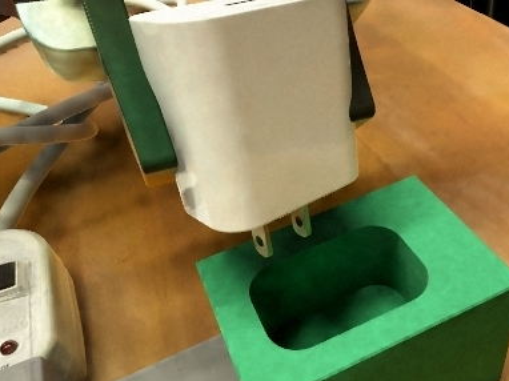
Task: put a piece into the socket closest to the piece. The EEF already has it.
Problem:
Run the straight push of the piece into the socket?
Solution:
Not yet. Swing the piece's top 3 degrees left and 13 degrees to the near side, pivoting on its leading end. Turn it 18 degrees clockwise, as seen from its top. Shift the piece 1.18 cm right and 0.76 cm to the near side. Then push it straight in.
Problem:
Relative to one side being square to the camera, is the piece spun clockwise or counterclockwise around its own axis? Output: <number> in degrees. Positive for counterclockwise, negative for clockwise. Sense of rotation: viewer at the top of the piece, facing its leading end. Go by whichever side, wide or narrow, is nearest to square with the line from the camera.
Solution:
+32
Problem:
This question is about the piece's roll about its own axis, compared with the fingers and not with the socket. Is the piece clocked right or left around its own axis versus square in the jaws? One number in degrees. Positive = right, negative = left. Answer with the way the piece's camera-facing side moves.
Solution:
+17
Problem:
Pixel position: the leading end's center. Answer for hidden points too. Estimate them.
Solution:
(284, 244)
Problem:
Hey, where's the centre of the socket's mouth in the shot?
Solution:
(337, 281)
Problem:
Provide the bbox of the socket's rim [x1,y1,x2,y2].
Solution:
[249, 225, 427, 349]
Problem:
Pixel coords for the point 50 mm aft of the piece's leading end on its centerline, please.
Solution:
(248, 43)
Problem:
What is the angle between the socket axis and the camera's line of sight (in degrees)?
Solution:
41 degrees
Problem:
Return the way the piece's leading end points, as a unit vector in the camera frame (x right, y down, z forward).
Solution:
[0.09, 0.83, 0.54]
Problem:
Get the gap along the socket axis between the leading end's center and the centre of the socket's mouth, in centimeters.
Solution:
1.06 cm
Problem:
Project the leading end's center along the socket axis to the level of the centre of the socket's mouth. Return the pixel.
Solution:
(291, 271)
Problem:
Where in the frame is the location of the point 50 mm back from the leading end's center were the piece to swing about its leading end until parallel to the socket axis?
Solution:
(235, 62)
